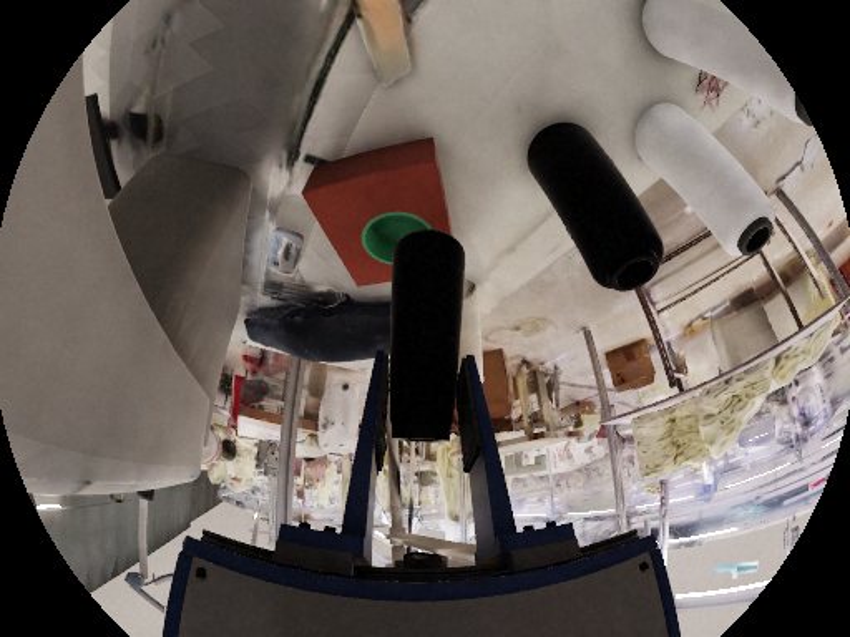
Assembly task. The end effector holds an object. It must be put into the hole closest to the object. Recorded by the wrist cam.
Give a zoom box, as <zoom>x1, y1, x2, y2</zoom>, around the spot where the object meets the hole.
<zoom>210, 100, 600, 490</zoom>
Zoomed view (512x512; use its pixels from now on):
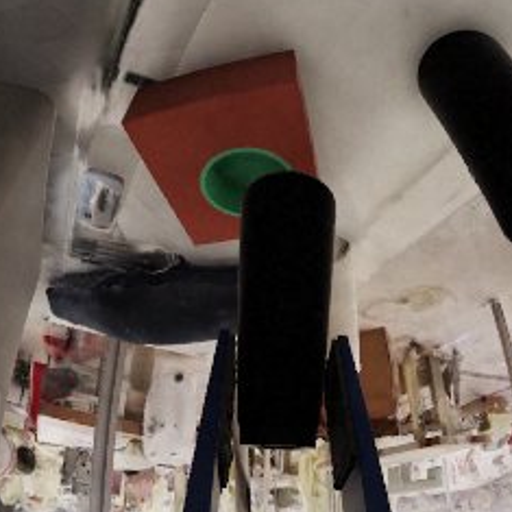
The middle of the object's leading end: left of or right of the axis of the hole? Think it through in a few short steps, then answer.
Leading end at (288, 199), hole at (248, 185)
Gap along the axis ≈ 20.9 mm
Pushed straight in, it lands at (287, 171)
Its miss has a component of 39.0 px right
Scale that way ≈ 1.89 px/mm
Offset = 39.0 / 1.89 = 20.6 mm
So: right
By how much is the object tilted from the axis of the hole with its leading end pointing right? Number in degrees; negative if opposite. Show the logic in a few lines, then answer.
Leading end at (288, 199)
50 mm back along its center line: (284, 291)
If it were straight, that would be at (292, 287)
The difference has a component of 7.3 px left
At about 2.4 px/mm, that's 7.3 / 2.4 = 3.0 mm
Its tail end leans asin(3.0 / 50) = 3° that way, so its leading end points right
So: 3
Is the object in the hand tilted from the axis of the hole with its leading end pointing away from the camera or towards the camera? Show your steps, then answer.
If it were straight, the object would be seen about 46° from end-on
It's seen about 50° from end-on
Its tail end leans 50 - 46 = 4° away from the camera, so its leading end points towards the camera
So: towards
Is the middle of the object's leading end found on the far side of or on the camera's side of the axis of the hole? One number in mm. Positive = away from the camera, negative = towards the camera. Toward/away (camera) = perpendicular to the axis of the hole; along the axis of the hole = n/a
-10.4
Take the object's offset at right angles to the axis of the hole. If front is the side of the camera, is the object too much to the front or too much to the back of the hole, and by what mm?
Too much to the front, 10.4 mm.
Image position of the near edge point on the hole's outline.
(247, 151)
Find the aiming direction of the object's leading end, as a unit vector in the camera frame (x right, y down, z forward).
[0.04, -0.89, 0.45]
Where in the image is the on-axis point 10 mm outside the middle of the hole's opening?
(247, 198)
